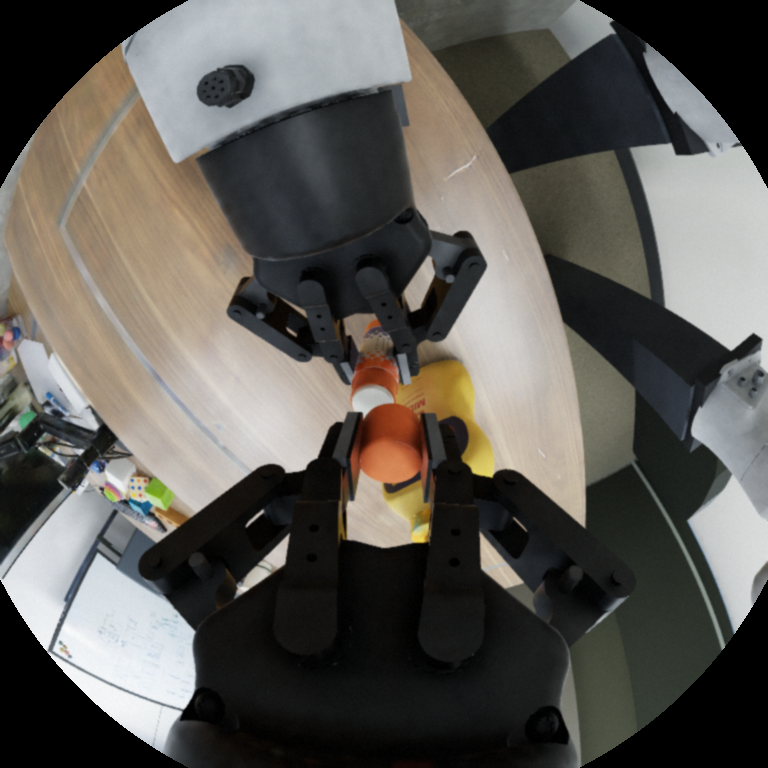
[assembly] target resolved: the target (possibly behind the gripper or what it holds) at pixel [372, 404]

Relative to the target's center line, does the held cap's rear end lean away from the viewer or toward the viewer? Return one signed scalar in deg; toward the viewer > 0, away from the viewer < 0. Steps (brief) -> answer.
If it were straight, the held cap would be seen about 41° from end-on
It's seen about 38° from end-on
Its rear end leans 41 - 38 = 3° toward the viewer, so its leading end points away from the viewer
Answer: +3

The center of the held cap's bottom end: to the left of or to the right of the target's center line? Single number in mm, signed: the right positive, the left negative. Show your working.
Leading end at (391, 426), target at (372, 404)
Gap along the axis ≈ 19.5 mm
Pushed straight on, it lands at (392, 402)
Its miss has a component of 20.1 px to the right
Scale that way ≈ 1.88 px/mm
Offset = 20.1 / 1.88 = 10.7 mm
Answer: +10.7

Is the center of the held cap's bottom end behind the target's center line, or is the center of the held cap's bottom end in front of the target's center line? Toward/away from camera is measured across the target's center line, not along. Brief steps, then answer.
Leading end at (391, 426), target at (372, 404)
Gap along the axis ≈ 19.5 mm
Pushed straight on, it lands at (392, 402)
Its miss has a component of 4.1 px toward the viewer
Scale that way ≈ 1.51 px/mm
Offset = 4.1 / 1.51 = 2.7 mm
Answer: In front
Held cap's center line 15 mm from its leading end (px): (390, 447)
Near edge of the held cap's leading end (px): (394, 403)
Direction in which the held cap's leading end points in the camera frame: [0.04, -0.50, 0.87]
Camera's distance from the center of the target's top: 15.9 cm
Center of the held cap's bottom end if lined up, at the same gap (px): (368, 429)
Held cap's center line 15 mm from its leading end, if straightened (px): (390, 449)
